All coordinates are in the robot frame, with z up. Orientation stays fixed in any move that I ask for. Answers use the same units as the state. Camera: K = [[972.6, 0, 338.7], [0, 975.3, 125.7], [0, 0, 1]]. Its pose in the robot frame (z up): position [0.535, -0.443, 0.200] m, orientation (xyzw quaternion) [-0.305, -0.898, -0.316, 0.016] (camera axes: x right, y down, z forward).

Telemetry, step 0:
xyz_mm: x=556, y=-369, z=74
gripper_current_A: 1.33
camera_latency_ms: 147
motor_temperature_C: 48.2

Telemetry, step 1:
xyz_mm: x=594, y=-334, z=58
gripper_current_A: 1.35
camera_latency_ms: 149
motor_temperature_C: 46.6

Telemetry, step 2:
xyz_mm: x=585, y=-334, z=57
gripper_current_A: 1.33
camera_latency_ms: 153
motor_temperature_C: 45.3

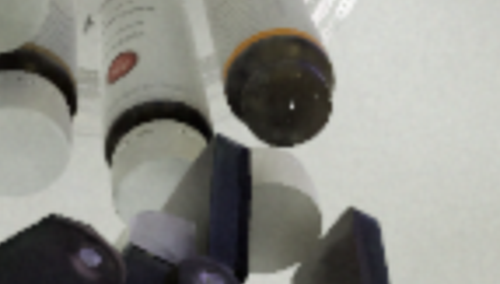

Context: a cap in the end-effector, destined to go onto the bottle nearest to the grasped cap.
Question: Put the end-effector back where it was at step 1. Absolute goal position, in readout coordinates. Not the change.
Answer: x=594, y=-334, z=58
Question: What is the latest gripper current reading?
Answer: 1.33 A
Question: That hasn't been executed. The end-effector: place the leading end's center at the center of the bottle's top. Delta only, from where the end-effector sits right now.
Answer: x=-12, y=-2, z=-14
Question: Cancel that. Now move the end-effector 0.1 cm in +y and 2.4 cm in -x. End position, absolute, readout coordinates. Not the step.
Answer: x=561, y=-333, z=57
